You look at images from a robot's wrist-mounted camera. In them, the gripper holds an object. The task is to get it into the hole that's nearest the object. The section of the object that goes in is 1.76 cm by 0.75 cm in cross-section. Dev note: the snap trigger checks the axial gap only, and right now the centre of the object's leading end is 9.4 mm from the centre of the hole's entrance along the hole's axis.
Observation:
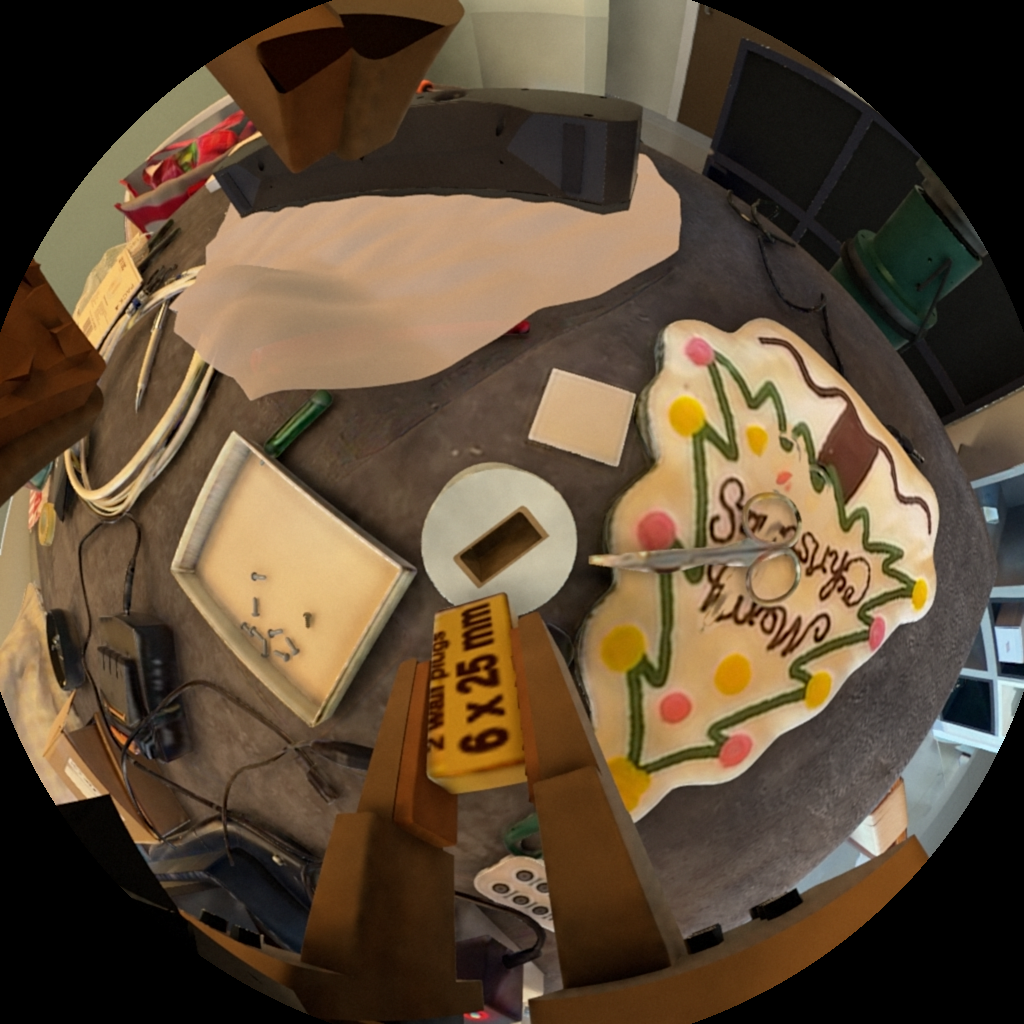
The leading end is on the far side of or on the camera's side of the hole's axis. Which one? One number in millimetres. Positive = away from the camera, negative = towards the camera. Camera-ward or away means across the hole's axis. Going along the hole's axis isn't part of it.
12
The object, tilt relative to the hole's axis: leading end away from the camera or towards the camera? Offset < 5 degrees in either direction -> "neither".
Towards
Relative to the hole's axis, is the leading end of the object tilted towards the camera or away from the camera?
Towards
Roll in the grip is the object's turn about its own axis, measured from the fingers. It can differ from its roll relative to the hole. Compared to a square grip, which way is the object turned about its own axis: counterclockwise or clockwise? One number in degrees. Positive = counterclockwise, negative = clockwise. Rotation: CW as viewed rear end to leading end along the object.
-7
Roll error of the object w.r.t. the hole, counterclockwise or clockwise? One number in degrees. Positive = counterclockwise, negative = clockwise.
-18
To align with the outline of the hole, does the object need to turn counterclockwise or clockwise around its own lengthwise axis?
Counterclockwise
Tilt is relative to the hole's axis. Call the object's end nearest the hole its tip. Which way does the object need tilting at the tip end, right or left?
Left
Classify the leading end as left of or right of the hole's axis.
Left
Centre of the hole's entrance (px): [500, 547]
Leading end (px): [475, 611]
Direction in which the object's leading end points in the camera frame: [-0.10, -0.42, 0.90]
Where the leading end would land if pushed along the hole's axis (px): [474, 595]
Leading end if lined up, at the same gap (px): [504, 558]
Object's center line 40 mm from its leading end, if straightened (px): [483, 731]
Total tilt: 15 degrees
